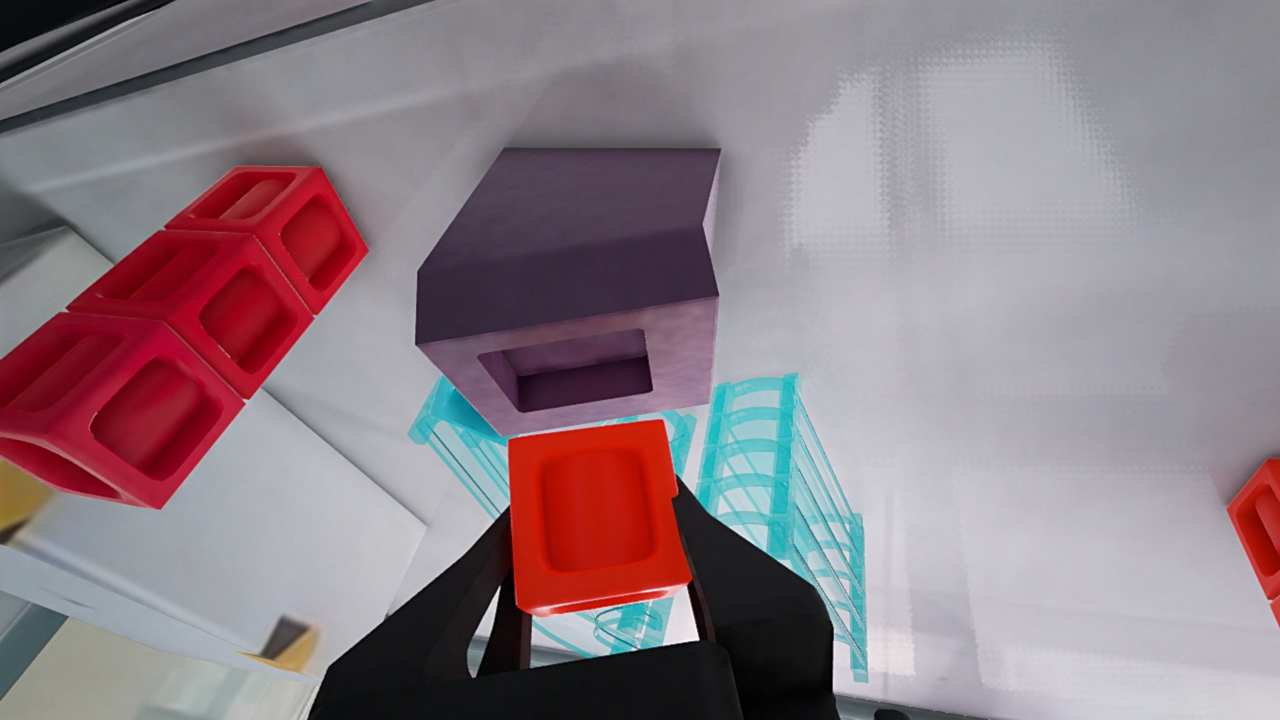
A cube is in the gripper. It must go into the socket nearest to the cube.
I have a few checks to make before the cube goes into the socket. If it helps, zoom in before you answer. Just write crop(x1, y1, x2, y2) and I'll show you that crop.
crop(370, 280, 790, 700)
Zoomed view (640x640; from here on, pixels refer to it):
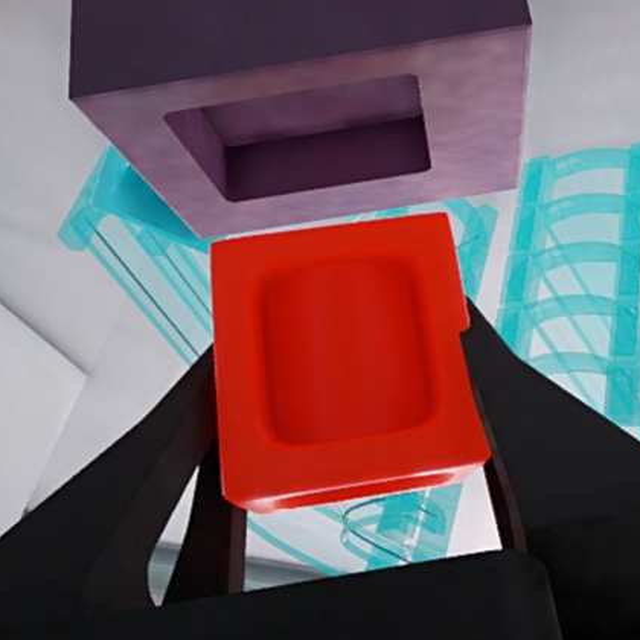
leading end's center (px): (333,258)
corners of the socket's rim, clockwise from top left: (158,113), (417,71), (432,170), (228,203)
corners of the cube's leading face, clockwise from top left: (206,237), (449,206), (433,275), (238,302)
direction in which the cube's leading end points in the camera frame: [-0.15, -0.89, 0.43]
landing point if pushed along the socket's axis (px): (322,149)
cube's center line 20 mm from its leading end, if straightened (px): (344,357)
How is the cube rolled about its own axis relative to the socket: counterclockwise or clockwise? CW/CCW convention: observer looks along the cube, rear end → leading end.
clockwise
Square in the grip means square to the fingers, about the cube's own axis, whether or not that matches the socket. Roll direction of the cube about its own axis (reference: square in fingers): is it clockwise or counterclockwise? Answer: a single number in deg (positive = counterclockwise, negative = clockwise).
-7
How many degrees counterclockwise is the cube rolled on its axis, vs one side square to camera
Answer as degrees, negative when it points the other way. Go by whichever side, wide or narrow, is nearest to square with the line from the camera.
0
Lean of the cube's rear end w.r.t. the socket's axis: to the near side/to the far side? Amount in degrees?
0°
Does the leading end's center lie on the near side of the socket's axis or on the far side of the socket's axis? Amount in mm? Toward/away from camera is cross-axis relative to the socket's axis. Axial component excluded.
2.4 mm to the far side
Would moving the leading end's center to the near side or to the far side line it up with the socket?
near side
